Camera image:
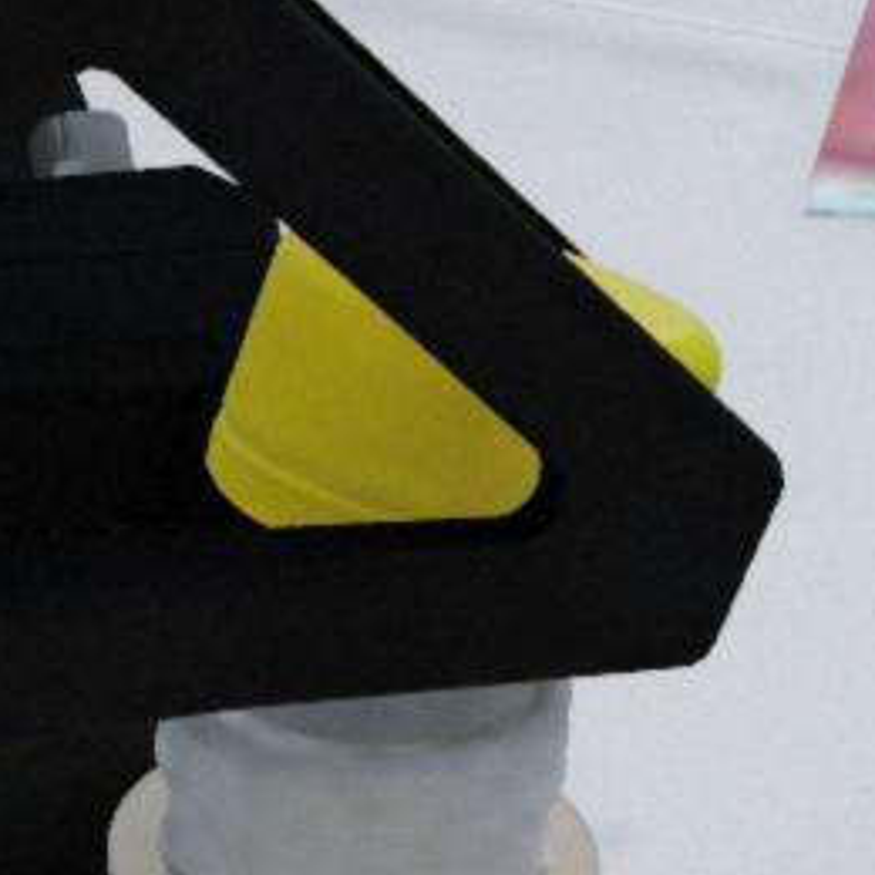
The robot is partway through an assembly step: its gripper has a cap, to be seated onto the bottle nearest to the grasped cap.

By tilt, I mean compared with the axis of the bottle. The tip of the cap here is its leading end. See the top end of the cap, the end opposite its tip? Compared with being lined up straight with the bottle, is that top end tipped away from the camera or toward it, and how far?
Away from the camera, 16 degrees.

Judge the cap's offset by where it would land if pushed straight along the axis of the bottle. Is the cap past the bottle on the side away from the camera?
Yes

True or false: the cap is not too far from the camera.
False

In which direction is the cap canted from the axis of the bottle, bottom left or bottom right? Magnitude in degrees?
Left, 12 degrees
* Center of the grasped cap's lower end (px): (433, 533)
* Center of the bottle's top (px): (368, 651)
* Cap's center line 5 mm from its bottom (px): (454, 461)
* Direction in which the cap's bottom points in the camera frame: [-0.28, 0.93, 0.21]
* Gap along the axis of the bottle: 6.5 mm
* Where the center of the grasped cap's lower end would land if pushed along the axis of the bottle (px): (427, 619)
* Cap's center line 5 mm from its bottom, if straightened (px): (437, 467)
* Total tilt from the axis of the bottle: 20 degrees
